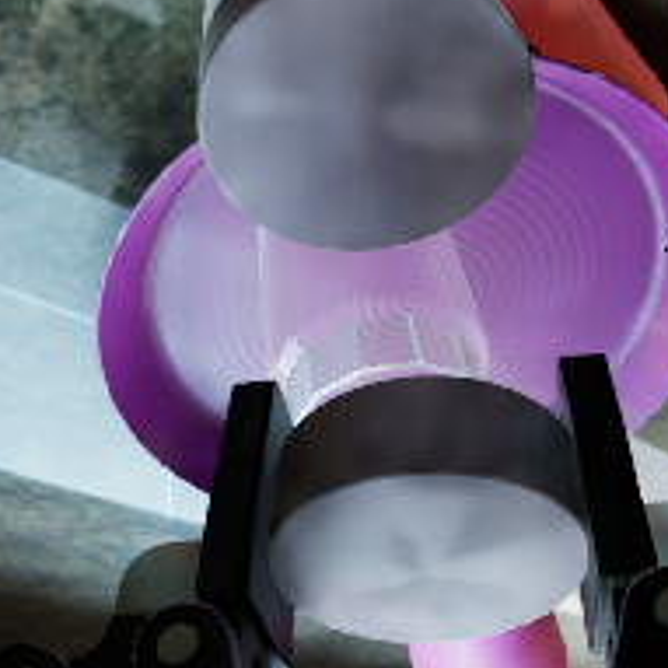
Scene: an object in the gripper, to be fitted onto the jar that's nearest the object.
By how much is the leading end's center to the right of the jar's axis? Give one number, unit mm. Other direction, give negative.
3.9
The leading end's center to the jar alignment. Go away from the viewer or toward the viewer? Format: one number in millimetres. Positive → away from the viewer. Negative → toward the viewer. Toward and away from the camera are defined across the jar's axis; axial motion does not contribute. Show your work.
Leading end at [427, 481], jar at [391, 433]
Gap along the axis ≈ 24.9 mm
Pushed straight on, it lands at [398, 355]
Its miss has a component of 74.4 px toward the viewer
Scale that way ≈ 3.82 px/mm
Offset = 74.4 / 3.82 = 19.5 mm
Answer: 19.5
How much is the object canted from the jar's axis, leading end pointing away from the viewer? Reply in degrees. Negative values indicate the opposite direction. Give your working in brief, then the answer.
Leading end at [427, 481]
10 mm back along its center line: [429, 540]
If it were straight, that would be at [441, 542]
The difference has a component of 2.6 px toward the viewer
At about 3.69 px/mm, that's 2.6 / 3.69 = 0.7 mm
Its rear end leans asin(0.7 / 10) = 4° that way, so its leading end points away from the viewer
Answer: 4
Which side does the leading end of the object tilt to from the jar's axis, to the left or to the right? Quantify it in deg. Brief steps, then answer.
Leading end at [427, 481]
10 mm back along its center line: [429, 540]
If it were straight, that would be at [441, 542]
The difference has a component of 11.1 px to the left
At about 7.47 px/mm, that's 11.1 / 7.47 = 1.5 mm
Its rear end leans asin(1.5 / 10) = 9° that way, so its leading end points to the right
Answer: 9° right
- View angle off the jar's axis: 52°
